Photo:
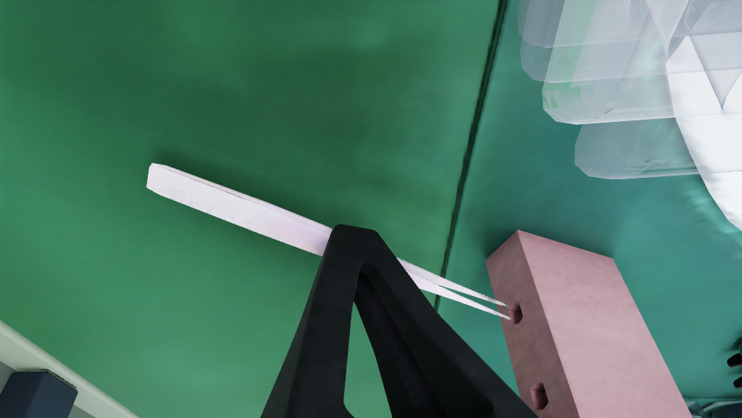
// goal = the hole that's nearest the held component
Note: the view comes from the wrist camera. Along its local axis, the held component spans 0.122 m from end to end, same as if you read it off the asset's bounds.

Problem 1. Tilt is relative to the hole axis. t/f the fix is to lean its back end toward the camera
true
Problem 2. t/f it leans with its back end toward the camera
false
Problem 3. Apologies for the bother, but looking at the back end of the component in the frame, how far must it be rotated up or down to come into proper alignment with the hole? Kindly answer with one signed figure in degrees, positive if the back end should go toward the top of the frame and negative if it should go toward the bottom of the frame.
-7°
